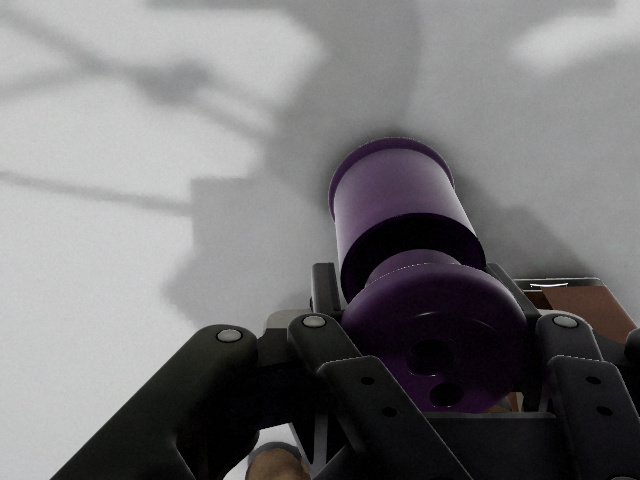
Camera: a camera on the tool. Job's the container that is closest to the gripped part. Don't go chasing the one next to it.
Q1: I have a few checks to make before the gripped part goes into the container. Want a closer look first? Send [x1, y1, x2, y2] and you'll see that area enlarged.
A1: [280, 130, 590, 440]
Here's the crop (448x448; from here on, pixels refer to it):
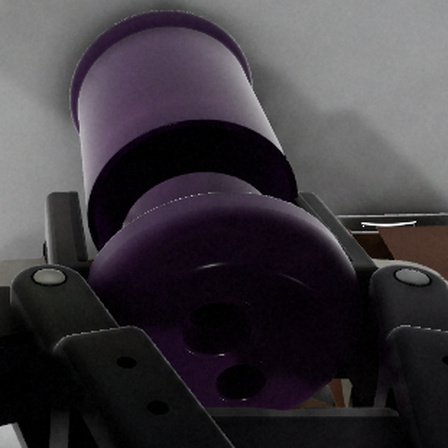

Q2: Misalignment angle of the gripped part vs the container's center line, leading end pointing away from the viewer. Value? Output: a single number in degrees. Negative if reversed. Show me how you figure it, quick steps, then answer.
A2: If it were straight, the gripped part would be seen about 38° from end-on
It's seen about 39° from end-on
Its tail end leans 39 - 38 = 1° away from the viewer, so its leading end points toward the viewer
=> -1

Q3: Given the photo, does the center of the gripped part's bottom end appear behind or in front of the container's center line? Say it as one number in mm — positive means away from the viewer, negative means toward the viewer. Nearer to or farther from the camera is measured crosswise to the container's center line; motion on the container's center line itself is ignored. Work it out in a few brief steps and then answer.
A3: Leading end at [197, 236], container at [192, 211]
Gap along the axis ≈ 11.5 mm
Pushed straight in, it lands at [188, 202]
Its miss has a component of 10.6 px toward the viewer
Scale that way ≈ 4.04 px/mm
Offset = 10.6 / 4.04 = 2.6 mm
=> -2.6

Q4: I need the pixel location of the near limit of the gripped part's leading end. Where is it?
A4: [180, 175]

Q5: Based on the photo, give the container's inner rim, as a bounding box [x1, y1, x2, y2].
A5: [95, 126, 290, 287]

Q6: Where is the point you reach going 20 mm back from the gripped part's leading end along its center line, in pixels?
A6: [216, 309]

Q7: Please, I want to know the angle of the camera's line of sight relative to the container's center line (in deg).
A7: 36 deg

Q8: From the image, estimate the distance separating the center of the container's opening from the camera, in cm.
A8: 17.0 cm

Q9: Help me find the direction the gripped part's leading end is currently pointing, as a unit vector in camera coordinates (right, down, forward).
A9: [-0.02, -0.53, 0.84]

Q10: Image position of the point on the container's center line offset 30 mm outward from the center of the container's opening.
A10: [220, 312]

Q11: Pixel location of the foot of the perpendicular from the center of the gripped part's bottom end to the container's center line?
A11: [202, 246]
